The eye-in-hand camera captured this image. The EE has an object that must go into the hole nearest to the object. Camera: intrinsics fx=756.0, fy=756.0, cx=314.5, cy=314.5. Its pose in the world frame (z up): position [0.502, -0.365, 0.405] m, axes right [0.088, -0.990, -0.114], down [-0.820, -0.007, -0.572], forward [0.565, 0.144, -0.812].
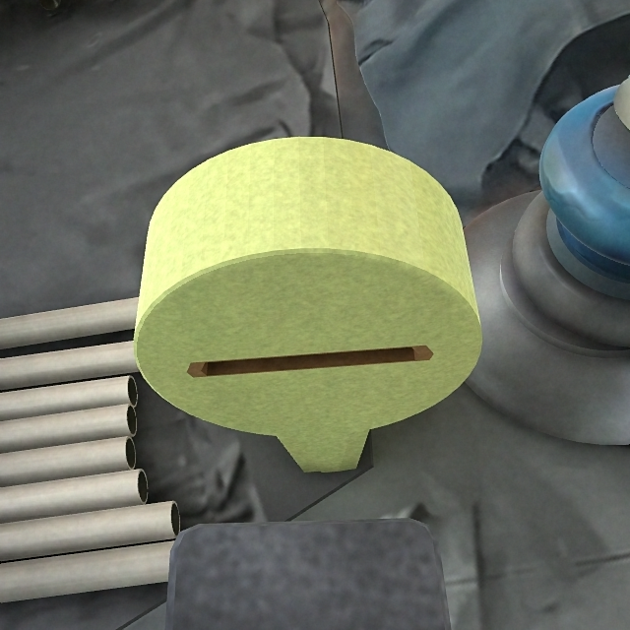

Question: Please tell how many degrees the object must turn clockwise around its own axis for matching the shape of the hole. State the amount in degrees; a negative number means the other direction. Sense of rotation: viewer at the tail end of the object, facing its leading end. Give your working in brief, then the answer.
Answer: Across its leading end, its midline runs from [183, 524] to [424, 517]
Matched to the hole, that would run from [185, 529] to [426, 511]
So it's rolled about 8° clockwise
=> -8

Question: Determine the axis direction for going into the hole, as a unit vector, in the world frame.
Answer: [0.99, 0.12, 0.00]

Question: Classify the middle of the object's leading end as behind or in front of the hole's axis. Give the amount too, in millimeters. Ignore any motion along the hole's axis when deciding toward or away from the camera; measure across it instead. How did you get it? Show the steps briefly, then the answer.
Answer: Leading end at [305, 520], hole at [308, 361]
Gap along the axis ≈ 51.6 mm
Pushed straight in, it lands at [301, 332]
Its miss has a component of 29.4 px toward the viewer
Scale that way ≈ 1.98 px/mm
Offset = 29.4 / 1.98 = 14.8 mm
=> In front, 14.8 mm

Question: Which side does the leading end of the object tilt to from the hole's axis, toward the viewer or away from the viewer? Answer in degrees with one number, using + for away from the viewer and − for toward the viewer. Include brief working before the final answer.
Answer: If it were straight, the object would be seen about 70° from end-on
It's seen about 69° from end-on
Its tail end leans 70 - 69 = 1° toward the viewer, so its leading end points away from the viewer
=> +1

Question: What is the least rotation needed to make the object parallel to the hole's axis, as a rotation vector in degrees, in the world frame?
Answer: [0, 0, -1]
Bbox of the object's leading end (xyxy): [183, 514, 424, 526]
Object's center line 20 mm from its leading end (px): [308, 612]
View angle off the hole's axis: 58 deg
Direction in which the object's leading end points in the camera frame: [-0.04, -0.81, 0.58]
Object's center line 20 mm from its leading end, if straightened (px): [307, 612]
